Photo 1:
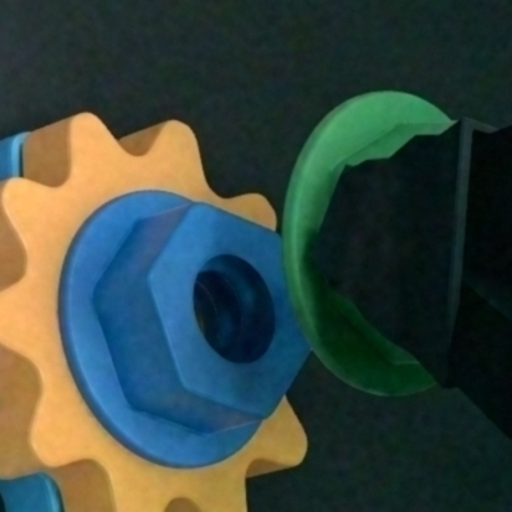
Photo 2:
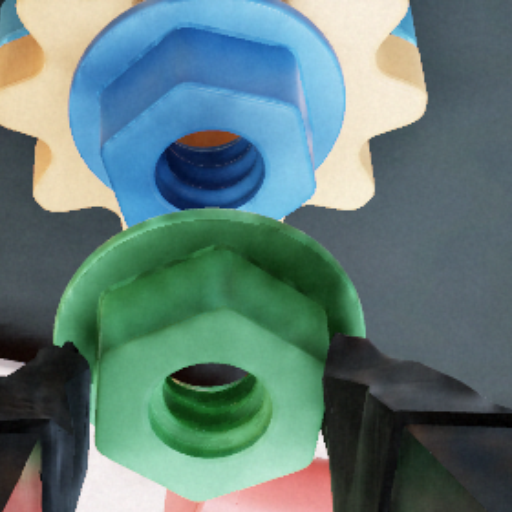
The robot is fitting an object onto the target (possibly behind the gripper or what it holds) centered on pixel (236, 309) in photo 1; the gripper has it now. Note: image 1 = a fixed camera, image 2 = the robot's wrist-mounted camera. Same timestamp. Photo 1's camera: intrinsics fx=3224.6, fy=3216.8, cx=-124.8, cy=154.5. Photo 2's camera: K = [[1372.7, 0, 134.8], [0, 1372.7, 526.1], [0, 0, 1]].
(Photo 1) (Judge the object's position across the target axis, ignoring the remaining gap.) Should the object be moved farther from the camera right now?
No
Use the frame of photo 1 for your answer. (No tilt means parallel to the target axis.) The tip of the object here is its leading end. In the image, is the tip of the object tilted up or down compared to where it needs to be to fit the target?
up
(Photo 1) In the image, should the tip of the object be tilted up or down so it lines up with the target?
down
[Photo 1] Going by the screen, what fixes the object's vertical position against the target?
Bring it lower
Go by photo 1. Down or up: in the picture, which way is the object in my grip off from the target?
up
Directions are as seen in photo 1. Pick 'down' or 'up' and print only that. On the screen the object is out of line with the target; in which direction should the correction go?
down
